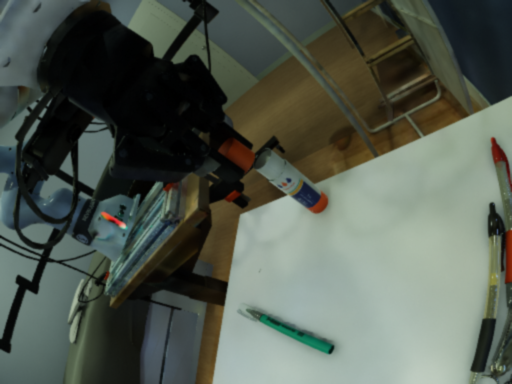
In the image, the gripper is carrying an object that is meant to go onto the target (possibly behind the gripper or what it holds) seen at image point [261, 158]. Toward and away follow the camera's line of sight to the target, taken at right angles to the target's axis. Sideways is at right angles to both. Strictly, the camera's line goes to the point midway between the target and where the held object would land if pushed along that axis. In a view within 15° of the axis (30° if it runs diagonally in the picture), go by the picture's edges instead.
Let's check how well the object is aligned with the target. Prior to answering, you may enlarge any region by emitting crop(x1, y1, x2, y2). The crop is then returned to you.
crop(190, 120, 290, 220)
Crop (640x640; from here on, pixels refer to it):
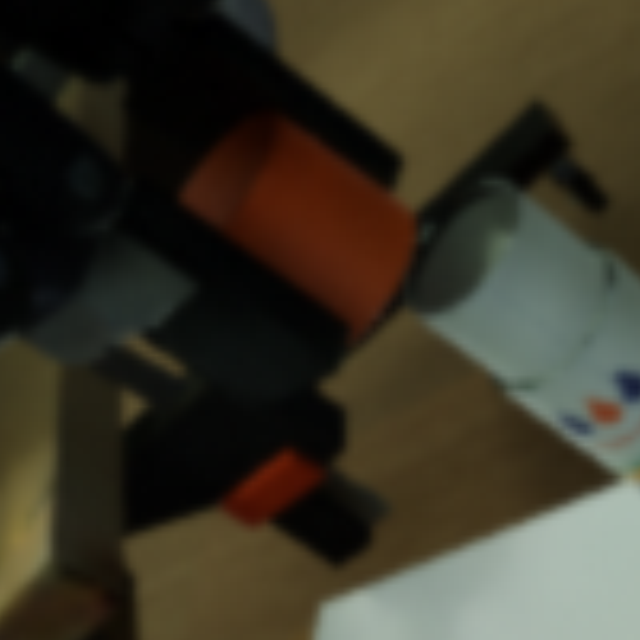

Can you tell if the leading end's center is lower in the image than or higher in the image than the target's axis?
lower
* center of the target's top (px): (460, 246)
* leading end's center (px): (352, 283)
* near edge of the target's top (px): (494, 269)
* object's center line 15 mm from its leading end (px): (272, 228)
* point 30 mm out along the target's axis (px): (307, 131)
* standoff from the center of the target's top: 10.3 mm
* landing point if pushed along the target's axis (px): (403, 320)
